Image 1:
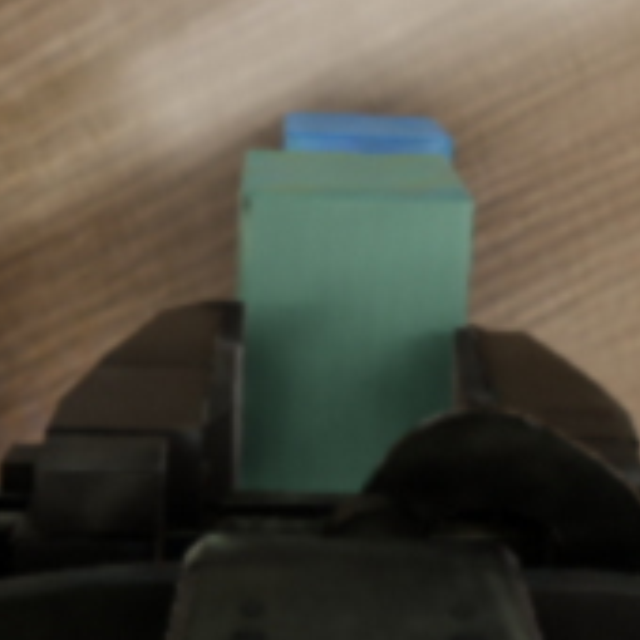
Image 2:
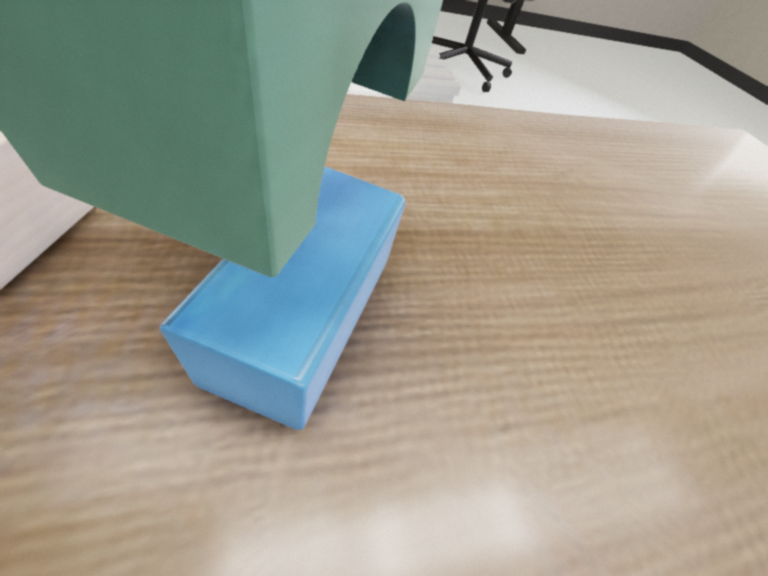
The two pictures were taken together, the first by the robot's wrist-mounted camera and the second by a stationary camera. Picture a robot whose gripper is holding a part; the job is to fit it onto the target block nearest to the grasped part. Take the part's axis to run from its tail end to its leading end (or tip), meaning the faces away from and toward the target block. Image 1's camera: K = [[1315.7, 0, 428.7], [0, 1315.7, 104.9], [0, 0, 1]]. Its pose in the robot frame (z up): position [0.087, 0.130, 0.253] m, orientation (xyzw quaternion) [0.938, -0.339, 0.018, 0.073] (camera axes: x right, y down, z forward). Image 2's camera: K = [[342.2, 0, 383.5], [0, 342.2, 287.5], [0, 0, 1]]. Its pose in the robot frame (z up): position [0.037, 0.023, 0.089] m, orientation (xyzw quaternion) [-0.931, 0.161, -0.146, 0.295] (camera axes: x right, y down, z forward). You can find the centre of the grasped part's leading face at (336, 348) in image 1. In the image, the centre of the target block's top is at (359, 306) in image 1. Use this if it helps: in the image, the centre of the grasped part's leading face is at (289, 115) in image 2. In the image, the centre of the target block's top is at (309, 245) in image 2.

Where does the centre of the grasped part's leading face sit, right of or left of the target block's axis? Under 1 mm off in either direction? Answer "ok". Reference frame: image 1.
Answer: Left
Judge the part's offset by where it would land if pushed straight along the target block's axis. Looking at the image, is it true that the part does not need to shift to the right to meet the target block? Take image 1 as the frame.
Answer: No
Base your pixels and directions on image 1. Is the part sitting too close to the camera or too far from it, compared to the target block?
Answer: Too close
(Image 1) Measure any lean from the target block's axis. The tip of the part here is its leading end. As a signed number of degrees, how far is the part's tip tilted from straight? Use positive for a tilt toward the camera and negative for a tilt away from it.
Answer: +2°
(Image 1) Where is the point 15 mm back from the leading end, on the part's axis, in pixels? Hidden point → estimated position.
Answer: (338, 384)
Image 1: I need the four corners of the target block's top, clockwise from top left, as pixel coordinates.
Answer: (284, 130), (453, 138), (430, 475), (266, 471)
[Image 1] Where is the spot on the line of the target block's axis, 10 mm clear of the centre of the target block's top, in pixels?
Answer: (360, 323)
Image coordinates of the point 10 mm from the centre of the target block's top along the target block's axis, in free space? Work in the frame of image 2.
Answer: (309, 211)
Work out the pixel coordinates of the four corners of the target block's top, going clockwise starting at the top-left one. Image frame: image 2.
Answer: (313, 159), (407, 195), (302, 390), (153, 325)
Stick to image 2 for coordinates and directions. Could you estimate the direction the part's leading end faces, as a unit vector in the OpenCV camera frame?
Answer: [-0.17, 0.57, 0.80]
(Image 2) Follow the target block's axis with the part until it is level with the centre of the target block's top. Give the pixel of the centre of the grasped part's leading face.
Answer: (294, 235)
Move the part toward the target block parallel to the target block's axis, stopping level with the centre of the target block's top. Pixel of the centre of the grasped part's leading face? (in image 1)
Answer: (334, 298)
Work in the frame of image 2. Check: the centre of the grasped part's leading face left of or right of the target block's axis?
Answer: Left
